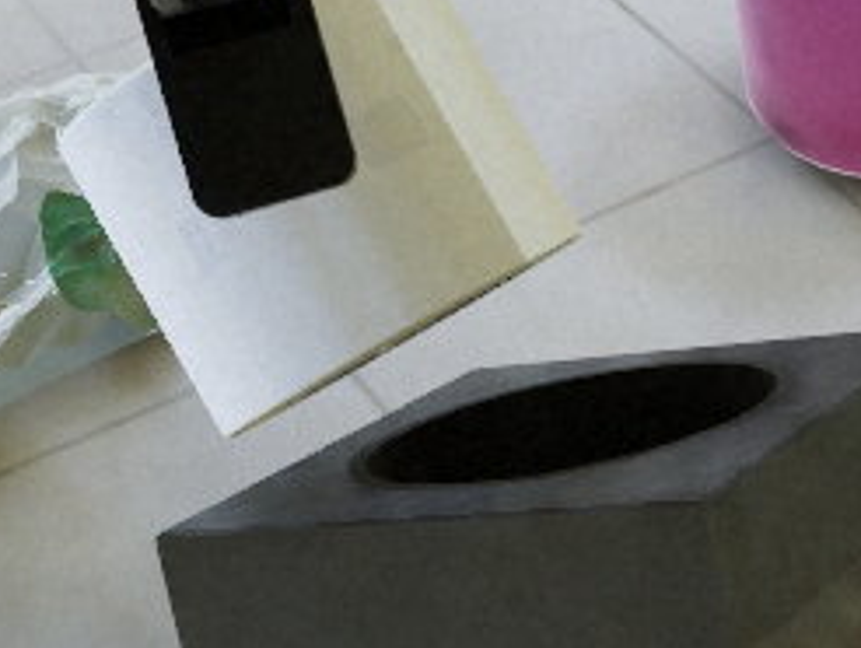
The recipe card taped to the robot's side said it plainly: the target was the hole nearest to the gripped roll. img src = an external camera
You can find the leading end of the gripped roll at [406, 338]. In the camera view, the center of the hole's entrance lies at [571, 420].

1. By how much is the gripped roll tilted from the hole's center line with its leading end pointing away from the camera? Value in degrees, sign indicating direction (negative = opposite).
-10.1
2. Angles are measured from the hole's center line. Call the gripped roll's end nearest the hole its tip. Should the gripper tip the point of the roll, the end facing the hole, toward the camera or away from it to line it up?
Away from it
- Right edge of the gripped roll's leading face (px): [585, 234]
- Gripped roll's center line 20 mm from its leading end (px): [335, 215]
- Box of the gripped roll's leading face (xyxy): [226, 235, 582, 441]
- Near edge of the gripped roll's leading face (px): [389, 343]
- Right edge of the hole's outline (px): [776, 375]
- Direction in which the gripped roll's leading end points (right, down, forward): [0.50, 0.87, 0.00]
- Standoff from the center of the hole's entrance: 16.6 mm
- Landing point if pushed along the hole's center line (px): [431, 450]
